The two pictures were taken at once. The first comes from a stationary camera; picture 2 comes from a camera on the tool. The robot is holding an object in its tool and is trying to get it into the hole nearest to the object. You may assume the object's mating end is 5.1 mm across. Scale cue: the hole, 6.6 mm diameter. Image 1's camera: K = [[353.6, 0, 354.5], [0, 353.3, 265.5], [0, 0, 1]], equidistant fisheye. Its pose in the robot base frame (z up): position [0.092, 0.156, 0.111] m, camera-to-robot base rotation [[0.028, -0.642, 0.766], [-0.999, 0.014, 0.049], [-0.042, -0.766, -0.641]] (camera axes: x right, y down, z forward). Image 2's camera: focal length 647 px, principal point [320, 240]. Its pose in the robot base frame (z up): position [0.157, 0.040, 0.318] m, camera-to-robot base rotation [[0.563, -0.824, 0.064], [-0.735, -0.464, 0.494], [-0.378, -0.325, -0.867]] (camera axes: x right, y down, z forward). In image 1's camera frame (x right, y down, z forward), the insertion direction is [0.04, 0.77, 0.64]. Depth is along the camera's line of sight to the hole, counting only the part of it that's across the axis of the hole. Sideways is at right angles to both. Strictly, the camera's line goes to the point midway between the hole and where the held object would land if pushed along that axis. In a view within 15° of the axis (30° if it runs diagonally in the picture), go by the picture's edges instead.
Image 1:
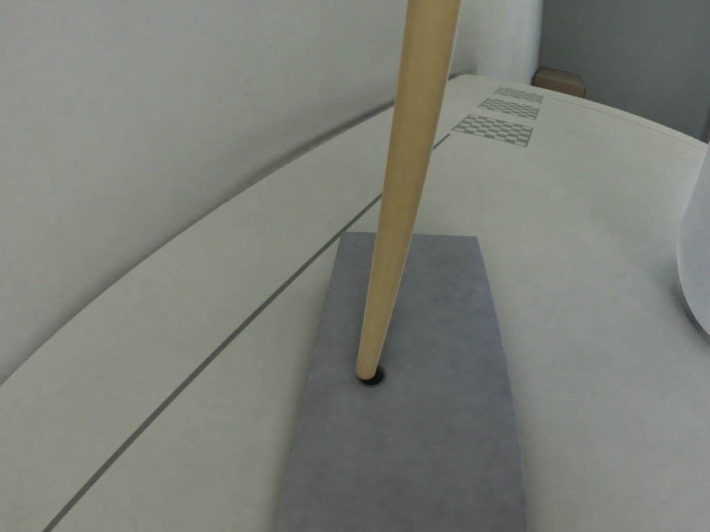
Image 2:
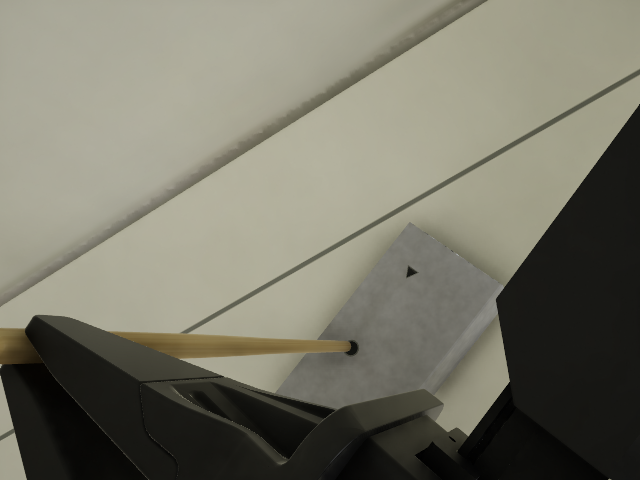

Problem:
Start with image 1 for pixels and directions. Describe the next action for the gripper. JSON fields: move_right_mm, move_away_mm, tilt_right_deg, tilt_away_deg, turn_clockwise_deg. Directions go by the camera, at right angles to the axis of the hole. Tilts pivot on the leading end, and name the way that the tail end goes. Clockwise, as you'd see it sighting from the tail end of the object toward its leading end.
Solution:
{"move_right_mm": 1.6, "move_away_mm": 0.4, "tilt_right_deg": -6, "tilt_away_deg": 8, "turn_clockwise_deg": 0}
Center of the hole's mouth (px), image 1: [371, 374]
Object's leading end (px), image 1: [365, 371]
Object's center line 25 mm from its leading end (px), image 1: [376, 319]
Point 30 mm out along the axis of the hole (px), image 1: [370, 293]
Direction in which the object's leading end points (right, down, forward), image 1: [-0.07, 0.66, 0.74]
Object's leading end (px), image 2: [346, 346]
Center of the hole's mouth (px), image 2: [351, 348]
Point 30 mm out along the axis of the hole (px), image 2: [327, 335]
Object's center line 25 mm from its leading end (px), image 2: [327, 346]
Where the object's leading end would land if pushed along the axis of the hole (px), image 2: [348, 347]
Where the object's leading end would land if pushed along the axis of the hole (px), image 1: [365, 376]
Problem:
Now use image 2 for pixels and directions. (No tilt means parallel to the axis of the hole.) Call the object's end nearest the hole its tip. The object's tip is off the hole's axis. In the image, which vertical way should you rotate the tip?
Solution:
Down
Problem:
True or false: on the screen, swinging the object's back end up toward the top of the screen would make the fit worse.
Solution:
False
